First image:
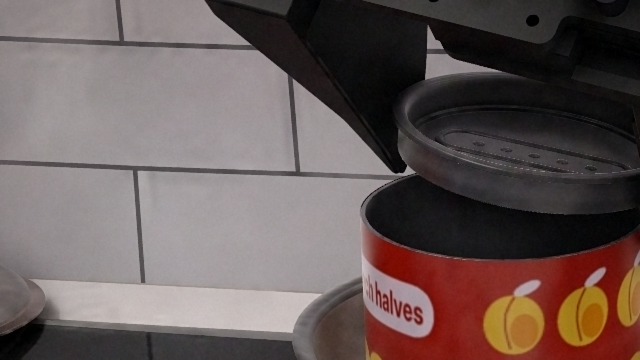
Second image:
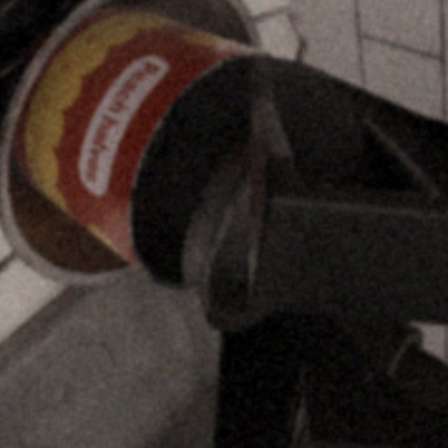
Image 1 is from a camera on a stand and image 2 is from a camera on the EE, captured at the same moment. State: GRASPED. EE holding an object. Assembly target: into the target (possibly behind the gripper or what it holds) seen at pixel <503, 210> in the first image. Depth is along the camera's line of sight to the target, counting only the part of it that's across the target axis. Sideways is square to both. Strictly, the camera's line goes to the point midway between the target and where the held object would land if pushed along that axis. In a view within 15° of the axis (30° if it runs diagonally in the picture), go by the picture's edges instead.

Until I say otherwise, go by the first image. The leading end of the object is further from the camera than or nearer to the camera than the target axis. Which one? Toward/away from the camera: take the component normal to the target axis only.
Further
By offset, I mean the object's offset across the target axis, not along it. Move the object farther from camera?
No
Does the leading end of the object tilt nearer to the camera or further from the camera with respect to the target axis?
Further
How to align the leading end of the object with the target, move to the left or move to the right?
Left
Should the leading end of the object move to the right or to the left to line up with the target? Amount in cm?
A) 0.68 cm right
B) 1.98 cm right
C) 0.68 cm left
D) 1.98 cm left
C
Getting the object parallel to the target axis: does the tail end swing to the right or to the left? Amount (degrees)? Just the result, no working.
8 degrees left
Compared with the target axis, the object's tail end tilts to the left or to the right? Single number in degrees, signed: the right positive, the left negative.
+8
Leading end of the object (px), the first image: (533,162)
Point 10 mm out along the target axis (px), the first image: (502,168)
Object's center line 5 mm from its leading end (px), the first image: (536,141)
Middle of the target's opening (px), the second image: (226,169)
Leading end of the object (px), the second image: (268,195)
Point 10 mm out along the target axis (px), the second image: (254,184)
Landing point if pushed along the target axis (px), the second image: (239,180)
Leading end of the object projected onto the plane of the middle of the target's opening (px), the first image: (534,206)
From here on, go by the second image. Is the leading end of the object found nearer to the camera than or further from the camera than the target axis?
Further
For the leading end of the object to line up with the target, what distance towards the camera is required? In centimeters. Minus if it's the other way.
+0.71
